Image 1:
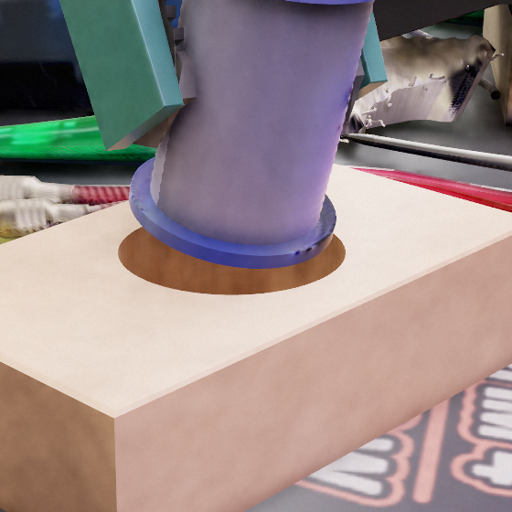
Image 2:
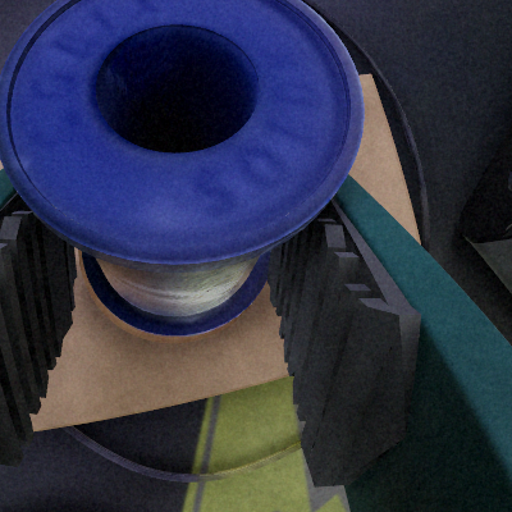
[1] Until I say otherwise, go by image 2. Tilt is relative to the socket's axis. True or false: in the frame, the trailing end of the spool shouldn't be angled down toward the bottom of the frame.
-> False
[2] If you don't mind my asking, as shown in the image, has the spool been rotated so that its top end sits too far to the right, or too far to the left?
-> Its top end sits 3° too far to the left.
